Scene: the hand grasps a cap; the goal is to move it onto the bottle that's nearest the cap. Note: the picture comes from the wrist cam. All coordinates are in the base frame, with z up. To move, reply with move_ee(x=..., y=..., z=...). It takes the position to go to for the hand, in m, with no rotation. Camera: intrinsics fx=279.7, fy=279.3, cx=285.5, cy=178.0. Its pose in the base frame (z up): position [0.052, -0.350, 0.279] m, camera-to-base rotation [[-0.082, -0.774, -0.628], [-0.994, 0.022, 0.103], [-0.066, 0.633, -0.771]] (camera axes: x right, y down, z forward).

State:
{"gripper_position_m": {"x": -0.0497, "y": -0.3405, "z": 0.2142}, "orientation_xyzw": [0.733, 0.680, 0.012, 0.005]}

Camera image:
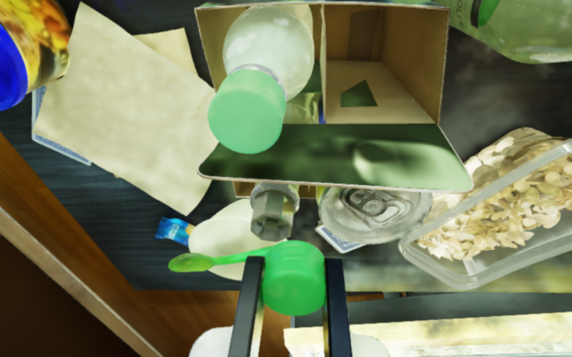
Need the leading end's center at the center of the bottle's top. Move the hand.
move_ee(x=-0.0467, y=-0.3288, z=0.1990)

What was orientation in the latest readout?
[0.733, 0.680, 0.012, 0.005]
